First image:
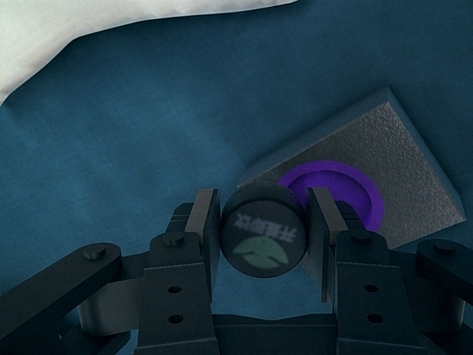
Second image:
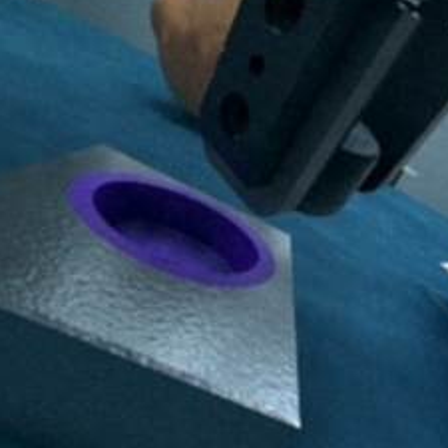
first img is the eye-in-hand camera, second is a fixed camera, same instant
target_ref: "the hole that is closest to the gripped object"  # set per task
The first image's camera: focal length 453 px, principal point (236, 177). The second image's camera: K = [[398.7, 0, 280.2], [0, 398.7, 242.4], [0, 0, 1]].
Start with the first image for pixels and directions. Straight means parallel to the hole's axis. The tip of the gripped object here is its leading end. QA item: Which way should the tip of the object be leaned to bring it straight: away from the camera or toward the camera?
The tip should be leaned 14° toward the camera.
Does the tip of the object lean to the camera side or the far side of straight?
It leans to the far side, by 14°.
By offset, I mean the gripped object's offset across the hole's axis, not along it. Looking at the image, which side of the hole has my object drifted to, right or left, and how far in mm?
Left, 20.9 mm
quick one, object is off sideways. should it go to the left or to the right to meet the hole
to the right
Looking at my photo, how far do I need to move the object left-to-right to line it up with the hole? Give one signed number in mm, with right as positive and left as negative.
+20.9 mm
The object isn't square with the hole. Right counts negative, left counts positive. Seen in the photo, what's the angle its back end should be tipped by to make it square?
9°
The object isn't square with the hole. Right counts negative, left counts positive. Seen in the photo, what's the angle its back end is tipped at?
-9°
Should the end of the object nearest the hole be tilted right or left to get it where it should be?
right
